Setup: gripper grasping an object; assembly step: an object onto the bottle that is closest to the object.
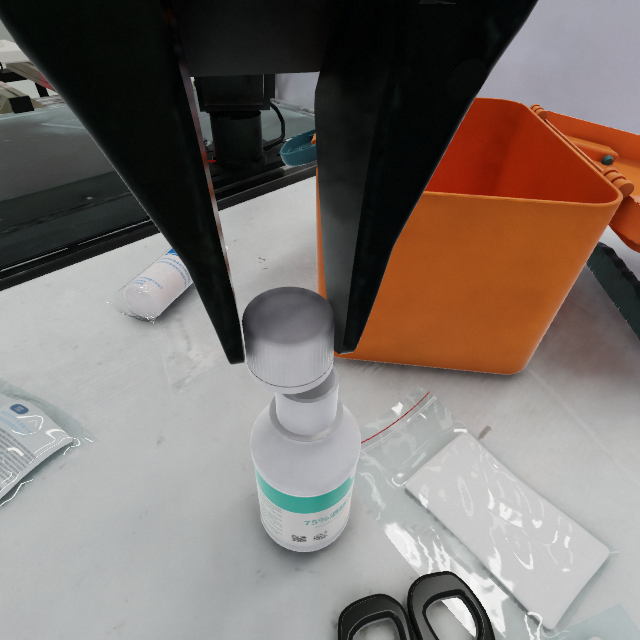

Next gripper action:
Tilt the object's rear end 3° further from the camera, pivoting on its lower end. Move the object 6 mm to the right and 3 mm further from the camera. Then guide it straight on.

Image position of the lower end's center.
(290,359)

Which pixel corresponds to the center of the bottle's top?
(306,377)

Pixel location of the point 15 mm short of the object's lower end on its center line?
(289,326)

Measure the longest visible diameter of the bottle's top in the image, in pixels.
64

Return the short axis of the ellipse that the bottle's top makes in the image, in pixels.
48

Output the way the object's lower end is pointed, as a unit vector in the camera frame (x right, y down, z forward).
[-0.02, 0.72, 0.69]

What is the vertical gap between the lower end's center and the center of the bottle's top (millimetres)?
12

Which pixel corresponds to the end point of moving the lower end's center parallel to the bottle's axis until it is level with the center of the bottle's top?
(290,384)
